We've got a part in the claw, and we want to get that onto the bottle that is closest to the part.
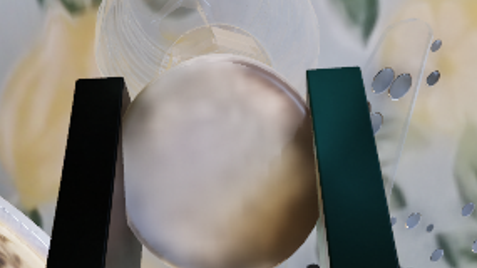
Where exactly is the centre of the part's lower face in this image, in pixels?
(224, 149)

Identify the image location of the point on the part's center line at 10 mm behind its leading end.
(220, 163)

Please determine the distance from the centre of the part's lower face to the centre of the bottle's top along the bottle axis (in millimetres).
29 mm

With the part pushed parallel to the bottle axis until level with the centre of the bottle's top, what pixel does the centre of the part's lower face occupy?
(212, 93)

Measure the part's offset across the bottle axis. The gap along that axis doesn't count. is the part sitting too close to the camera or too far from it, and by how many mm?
too close to the camera, 1 mm

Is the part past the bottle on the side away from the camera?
No

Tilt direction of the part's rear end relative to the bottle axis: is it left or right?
left

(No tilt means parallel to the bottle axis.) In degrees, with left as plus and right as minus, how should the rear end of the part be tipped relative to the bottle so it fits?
-5°

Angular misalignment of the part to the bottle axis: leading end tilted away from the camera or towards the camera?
away

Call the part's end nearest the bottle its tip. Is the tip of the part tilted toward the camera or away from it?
away
